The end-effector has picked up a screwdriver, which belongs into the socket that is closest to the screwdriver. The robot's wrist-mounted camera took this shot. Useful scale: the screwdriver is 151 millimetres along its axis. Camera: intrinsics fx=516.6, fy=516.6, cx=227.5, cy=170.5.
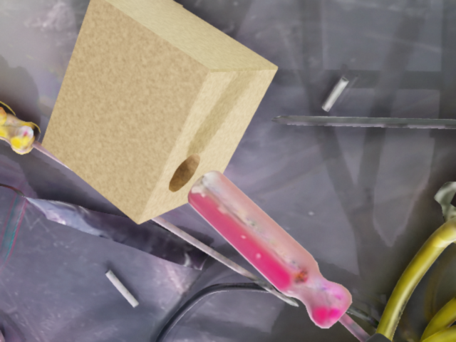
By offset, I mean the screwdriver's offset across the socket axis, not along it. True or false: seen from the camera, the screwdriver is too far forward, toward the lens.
True
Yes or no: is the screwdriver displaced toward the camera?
Yes
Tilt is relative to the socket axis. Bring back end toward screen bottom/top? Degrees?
Toward screen top, 6°
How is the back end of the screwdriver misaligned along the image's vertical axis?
Tilted down
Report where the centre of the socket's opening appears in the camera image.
(184, 173)
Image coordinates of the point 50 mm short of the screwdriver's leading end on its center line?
(300, 278)
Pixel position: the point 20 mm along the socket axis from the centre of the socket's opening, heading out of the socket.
(225, 203)
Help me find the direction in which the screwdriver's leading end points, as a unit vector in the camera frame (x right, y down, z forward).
[-0.71, -0.64, 0.29]
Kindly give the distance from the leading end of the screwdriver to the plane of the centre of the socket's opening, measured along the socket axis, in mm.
8 mm
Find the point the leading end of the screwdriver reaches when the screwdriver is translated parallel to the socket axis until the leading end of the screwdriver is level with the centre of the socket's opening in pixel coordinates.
(181, 169)
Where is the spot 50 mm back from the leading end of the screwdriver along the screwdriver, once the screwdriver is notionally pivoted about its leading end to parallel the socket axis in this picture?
(310, 266)
